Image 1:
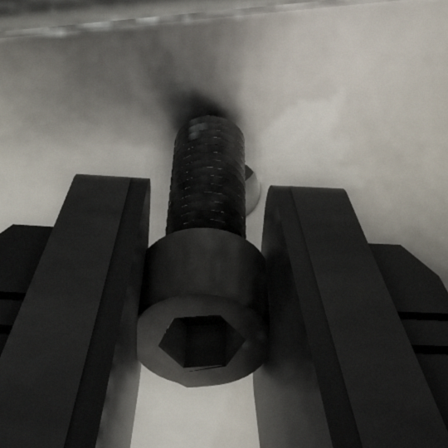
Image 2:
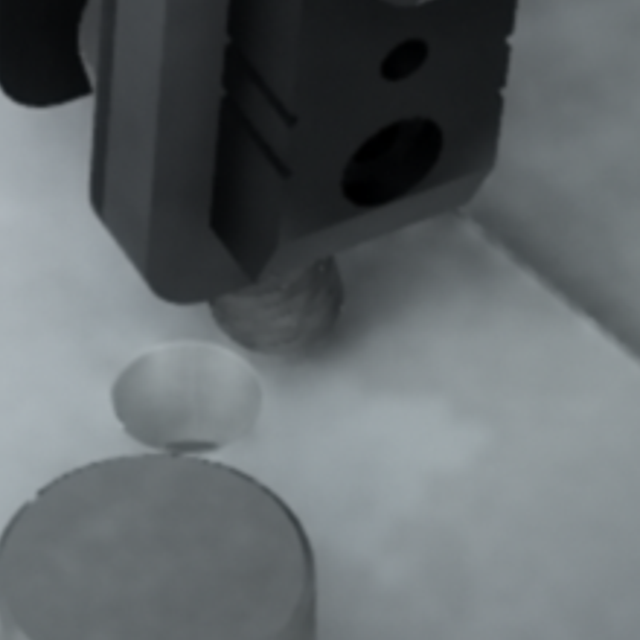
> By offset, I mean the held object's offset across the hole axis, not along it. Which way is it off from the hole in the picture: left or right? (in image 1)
Left
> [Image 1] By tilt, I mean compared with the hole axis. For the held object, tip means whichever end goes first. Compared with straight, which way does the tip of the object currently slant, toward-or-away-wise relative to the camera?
Toward the camera
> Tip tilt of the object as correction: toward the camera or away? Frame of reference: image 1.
As correction, the tip should be tilted 12° away from the camera.
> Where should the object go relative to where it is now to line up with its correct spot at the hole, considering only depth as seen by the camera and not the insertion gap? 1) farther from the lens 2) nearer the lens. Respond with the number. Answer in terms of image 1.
1
